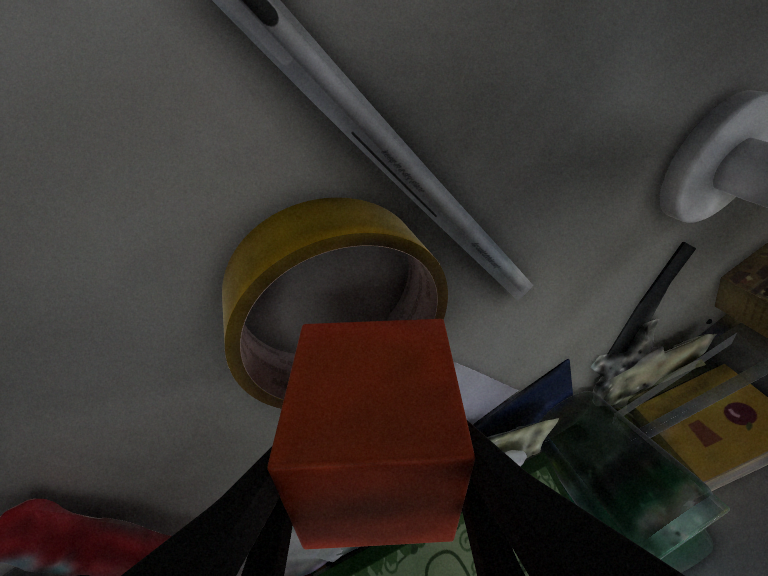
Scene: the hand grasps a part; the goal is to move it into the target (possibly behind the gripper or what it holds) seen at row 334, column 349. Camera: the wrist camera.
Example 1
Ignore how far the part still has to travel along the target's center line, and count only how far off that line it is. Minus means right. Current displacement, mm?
-3.5 mm
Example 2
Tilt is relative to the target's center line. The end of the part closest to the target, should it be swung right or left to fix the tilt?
It should be swung left.
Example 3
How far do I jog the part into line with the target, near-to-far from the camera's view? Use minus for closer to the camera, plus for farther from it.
-11.6 mm
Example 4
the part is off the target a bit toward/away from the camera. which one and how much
away, 11.6 mm
